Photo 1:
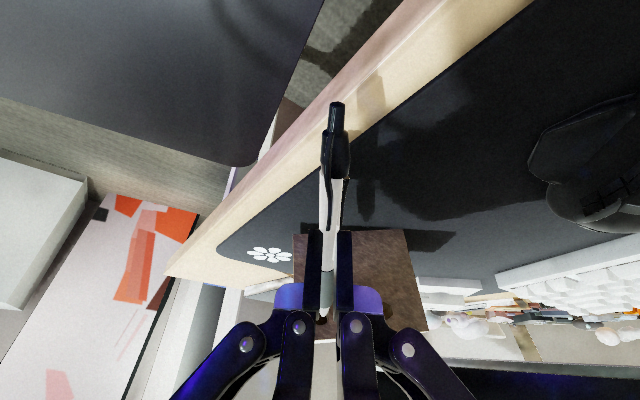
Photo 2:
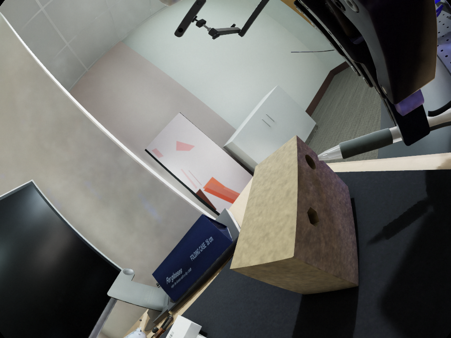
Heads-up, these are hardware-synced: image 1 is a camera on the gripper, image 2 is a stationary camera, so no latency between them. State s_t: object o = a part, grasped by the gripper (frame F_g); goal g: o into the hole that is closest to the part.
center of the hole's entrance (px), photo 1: (320, 315)
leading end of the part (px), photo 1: (323, 314)
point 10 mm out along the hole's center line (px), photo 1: (321, 313)
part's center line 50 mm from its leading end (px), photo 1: (326, 270)
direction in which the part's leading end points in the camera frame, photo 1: [-0.03, 0.78, 0.62]
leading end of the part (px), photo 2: (318, 158)
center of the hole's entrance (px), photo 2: (310, 162)
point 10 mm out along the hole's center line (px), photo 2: (321, 154)
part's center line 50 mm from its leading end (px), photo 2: (384, 138)
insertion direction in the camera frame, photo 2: [-0.54, 0.48, 0.69]
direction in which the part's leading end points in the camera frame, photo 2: [-0.77, 0.25, 0.58]
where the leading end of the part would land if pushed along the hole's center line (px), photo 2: (310, 163)
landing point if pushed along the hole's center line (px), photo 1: (322, 315)

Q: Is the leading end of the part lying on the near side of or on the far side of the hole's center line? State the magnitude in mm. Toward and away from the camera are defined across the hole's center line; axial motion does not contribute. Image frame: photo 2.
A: near side, 1.5 mm

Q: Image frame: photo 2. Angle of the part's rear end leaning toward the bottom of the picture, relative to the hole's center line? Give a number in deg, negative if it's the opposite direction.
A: 17

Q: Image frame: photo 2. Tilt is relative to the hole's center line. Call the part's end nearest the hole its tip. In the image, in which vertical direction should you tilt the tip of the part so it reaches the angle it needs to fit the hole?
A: Down

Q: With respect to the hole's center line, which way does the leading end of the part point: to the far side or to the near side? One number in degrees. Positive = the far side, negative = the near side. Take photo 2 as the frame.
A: -11

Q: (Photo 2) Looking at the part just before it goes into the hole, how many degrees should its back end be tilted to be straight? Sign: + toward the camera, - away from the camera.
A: +11°
